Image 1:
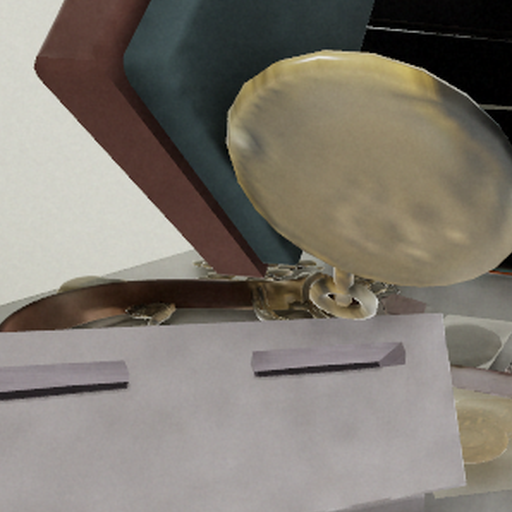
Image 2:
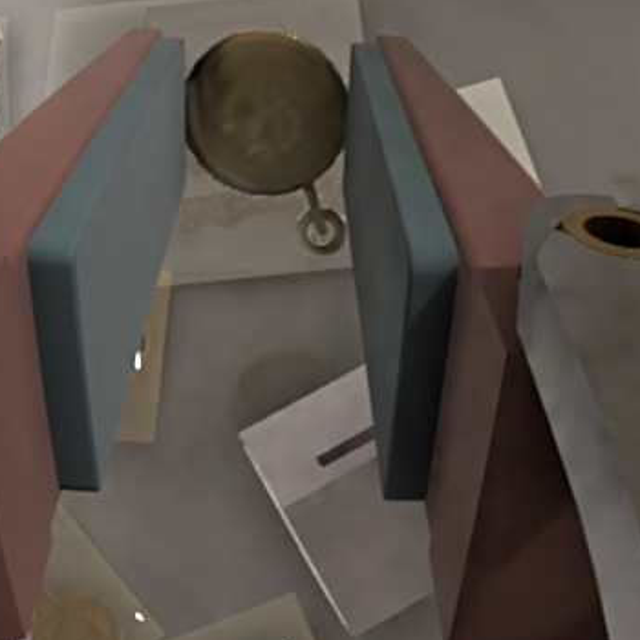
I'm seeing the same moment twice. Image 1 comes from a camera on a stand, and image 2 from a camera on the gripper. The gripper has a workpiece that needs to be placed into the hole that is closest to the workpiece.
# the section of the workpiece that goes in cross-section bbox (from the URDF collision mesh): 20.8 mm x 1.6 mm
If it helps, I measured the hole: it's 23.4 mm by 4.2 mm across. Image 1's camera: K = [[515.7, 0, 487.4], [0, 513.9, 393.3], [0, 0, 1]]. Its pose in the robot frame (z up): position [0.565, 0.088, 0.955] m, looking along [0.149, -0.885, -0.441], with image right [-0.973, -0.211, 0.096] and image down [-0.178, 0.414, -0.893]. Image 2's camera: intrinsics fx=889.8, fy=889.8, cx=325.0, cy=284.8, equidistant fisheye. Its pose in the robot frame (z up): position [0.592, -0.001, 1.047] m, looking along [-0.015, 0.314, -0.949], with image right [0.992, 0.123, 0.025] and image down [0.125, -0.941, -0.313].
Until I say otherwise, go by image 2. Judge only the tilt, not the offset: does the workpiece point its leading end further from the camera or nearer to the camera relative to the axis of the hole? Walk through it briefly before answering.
If it were straight, the workpiece would be seen about 74° from end-on
It's seen about 66° from end-on
Its rear end leans 74 - 66 = 8° nearer to the camera, so its leading end points further from the camera
Final answer: Further

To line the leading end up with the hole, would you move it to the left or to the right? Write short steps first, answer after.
Leading end at (331, 254), hole at (388, 423)
Gap along the axis ≈ 26.0 mm
Pushed straight in, it lands at (404, 416)
Its miss has a component of 17.4 px to the right
Scale that way ≈ 7.08 px/mm
Offset = 17.4 / 7.08 = 2.5 mm
Final answer: Left

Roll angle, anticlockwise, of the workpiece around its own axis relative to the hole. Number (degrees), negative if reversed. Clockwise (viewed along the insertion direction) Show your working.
Across its leading end, its midline runs from (311, 261) to (350, 246)
Matched to the hole, that would run from (313, 264) to (348, 244)
So it's rolled about 20° clockwise
Final answer: -20

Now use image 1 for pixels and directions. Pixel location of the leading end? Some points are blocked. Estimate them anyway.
(339, 313)

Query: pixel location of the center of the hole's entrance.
(332, 358)

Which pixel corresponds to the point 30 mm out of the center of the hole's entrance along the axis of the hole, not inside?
(369, 306)

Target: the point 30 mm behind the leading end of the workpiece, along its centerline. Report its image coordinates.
(422, 102)

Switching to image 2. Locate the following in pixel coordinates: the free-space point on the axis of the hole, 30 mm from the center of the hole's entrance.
(301, 235)

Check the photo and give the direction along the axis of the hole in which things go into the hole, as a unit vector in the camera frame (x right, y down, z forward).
[0.40, 0.87, 0.30]

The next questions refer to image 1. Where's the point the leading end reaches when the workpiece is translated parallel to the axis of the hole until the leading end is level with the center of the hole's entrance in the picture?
(316, 357)

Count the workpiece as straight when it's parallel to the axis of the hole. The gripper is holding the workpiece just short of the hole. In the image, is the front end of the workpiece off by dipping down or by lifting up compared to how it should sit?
down
